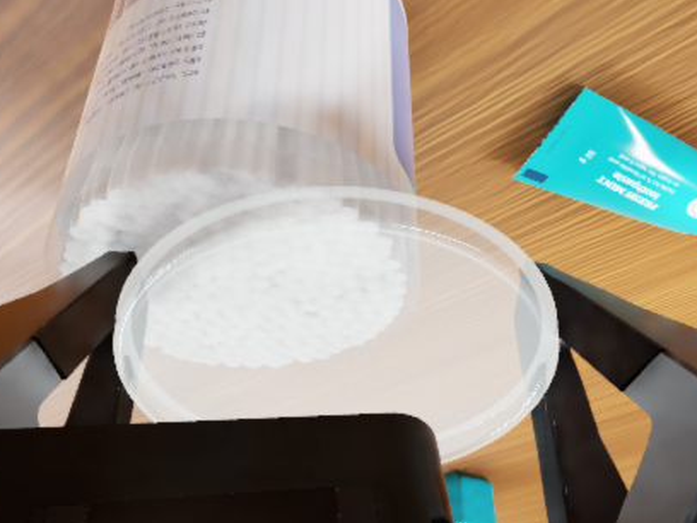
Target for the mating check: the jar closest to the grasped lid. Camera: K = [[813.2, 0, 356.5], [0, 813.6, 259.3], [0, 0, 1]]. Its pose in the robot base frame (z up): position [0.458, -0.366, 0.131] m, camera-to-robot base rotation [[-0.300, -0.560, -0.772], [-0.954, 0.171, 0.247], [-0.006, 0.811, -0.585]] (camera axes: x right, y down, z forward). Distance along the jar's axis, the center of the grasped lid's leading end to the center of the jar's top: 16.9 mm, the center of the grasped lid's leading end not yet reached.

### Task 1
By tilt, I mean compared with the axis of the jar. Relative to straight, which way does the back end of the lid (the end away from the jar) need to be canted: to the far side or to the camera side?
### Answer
Far side
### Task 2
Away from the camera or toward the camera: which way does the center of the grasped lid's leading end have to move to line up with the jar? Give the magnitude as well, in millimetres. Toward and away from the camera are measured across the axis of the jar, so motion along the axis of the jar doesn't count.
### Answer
away, 8.1 mm
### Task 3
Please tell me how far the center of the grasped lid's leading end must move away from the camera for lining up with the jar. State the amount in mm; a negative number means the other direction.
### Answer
8.1
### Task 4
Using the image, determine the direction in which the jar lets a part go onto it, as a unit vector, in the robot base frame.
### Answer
[0.00, 0.00, -1.00]
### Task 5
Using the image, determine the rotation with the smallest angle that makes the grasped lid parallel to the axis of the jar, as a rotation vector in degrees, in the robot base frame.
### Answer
[-3, -6, 0]
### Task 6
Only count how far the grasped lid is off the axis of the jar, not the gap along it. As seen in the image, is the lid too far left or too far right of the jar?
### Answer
Too far right
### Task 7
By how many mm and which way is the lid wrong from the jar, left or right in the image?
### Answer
20.5 mm right
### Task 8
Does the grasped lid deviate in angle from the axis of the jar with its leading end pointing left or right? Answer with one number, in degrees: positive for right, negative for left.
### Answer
0
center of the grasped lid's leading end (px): [337, 346]
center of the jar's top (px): [236, 288]
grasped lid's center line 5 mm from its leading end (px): [337, 368]
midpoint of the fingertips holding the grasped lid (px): [336, 288]
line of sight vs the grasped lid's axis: 53 degrees
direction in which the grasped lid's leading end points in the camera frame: [-0.01, -0.73, 0.68]
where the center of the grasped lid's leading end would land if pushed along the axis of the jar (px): [339, 272]
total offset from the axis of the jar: 22.0 mm
